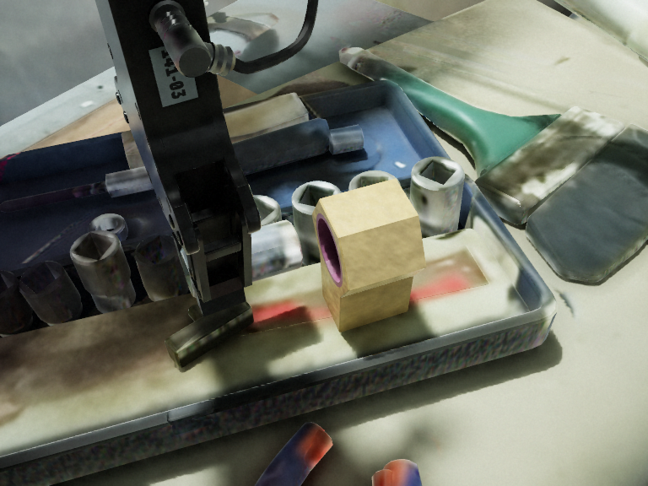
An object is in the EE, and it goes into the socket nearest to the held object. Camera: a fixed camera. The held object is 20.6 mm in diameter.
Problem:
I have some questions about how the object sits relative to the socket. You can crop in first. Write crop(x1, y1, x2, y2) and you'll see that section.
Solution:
crop(150, 120, 370, 340)
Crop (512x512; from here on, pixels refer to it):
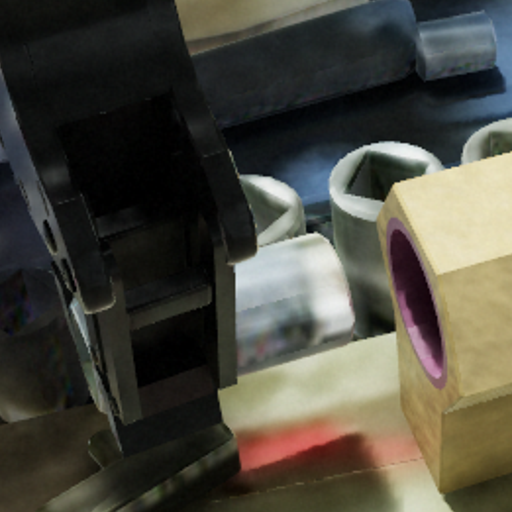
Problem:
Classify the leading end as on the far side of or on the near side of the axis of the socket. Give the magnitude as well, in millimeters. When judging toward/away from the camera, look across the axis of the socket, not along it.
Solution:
Far side, 10 mm
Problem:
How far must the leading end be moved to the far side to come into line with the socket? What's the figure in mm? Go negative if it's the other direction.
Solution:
-10
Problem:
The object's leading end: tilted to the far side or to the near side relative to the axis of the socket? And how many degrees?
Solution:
Far side, 5 degrees
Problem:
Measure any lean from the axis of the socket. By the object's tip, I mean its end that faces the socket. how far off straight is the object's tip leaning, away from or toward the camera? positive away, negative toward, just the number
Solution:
+5°
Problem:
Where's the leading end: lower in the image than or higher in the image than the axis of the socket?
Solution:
Higher
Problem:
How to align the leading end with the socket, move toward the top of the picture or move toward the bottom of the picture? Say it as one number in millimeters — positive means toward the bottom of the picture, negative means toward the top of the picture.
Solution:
6
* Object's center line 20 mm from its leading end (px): (226, 318)
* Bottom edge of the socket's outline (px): (437, 378)
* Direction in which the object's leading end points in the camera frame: [0.92, -0.26, 0.30]
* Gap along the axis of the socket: 11 mm
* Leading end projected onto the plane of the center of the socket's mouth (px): (394, 271)
